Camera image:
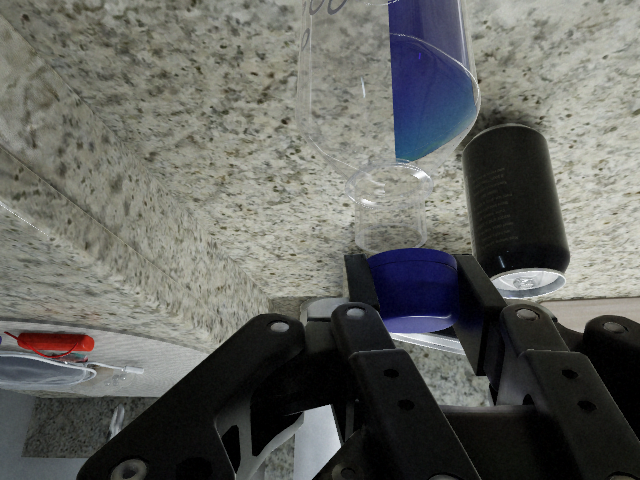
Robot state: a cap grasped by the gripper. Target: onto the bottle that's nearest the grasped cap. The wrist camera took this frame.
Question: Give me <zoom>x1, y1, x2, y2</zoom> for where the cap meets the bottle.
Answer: <zoom>300, 120, 540, 360</zoom>
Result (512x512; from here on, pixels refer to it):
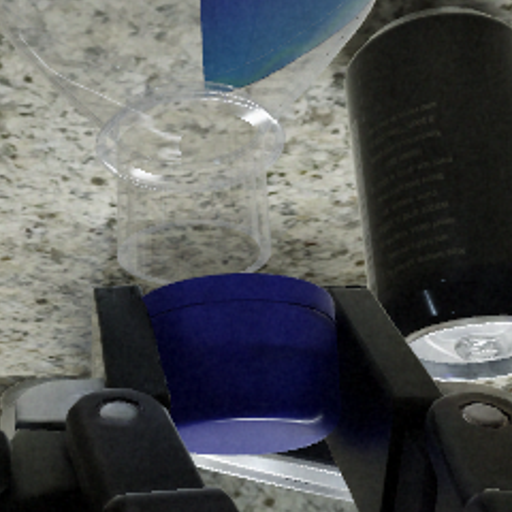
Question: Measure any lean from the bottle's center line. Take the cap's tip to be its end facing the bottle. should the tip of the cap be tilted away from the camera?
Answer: yes
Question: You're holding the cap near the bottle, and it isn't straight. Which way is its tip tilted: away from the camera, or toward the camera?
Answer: toward
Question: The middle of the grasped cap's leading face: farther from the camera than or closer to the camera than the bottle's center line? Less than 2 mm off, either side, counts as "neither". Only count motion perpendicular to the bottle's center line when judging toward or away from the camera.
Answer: closer
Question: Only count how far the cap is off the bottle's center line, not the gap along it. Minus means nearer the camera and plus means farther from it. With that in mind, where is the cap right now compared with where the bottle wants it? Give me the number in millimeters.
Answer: -9.8 mm
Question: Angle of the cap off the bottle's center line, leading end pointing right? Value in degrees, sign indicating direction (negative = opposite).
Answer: -0.5
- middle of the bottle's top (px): (193, 254)
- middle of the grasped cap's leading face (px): (231, 308)
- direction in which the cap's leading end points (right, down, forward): [0.01, -0.92, 0.38]
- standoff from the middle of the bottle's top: 14.0 mm
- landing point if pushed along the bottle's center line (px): (226, 225)
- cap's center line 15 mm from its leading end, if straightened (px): (236, 403)
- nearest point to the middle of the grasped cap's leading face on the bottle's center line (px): (196, 333)
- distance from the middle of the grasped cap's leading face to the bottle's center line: 11.2 mm
